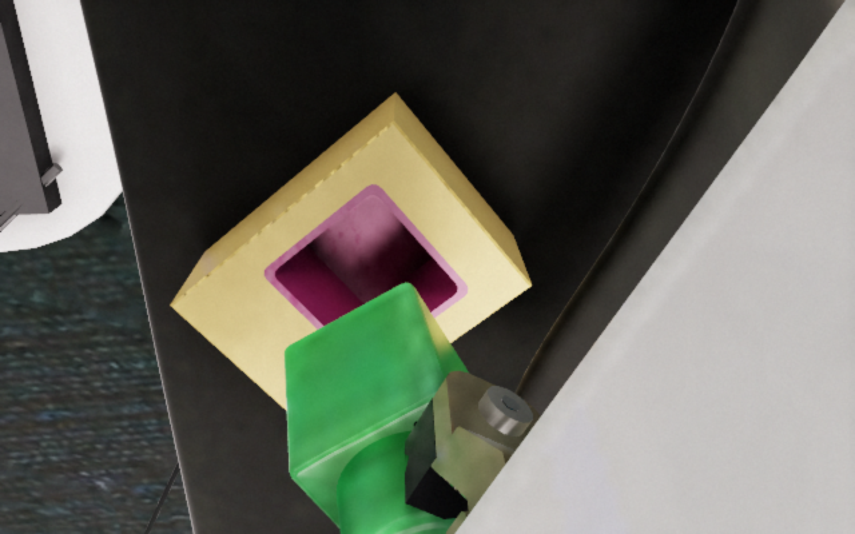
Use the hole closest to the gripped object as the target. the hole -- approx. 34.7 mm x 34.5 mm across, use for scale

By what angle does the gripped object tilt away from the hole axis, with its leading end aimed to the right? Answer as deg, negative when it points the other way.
-10
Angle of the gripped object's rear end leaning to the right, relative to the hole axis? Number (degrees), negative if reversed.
10
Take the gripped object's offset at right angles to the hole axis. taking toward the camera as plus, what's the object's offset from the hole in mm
-4 mm
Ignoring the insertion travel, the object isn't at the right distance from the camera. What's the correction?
Bring it closer to the camera.
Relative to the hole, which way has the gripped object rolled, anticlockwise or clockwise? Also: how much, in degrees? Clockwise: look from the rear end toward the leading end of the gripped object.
11° clockwise
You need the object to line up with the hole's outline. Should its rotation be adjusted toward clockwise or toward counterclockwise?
It should be adjusted toward counterclockwise.
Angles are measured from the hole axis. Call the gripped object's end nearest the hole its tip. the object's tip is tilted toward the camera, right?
yes
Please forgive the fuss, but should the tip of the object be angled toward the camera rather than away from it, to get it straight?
No
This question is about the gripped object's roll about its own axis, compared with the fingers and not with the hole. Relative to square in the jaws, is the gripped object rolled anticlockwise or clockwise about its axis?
Clockwise
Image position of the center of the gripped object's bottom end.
[379, 361]
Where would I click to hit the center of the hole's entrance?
[367, 281]
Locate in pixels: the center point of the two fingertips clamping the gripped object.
[417, 493]
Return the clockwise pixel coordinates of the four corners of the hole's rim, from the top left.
[271, 273], [373, 191], [461, 289], [361, 362]
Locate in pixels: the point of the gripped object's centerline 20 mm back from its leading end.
[394, 422]
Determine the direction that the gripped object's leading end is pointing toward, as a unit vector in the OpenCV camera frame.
[-0.20, -0.48, 0.85]
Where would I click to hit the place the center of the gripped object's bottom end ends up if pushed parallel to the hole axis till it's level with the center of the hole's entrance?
[383, 298]
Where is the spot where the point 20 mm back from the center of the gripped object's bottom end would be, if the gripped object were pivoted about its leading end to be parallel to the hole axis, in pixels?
[376, 416]
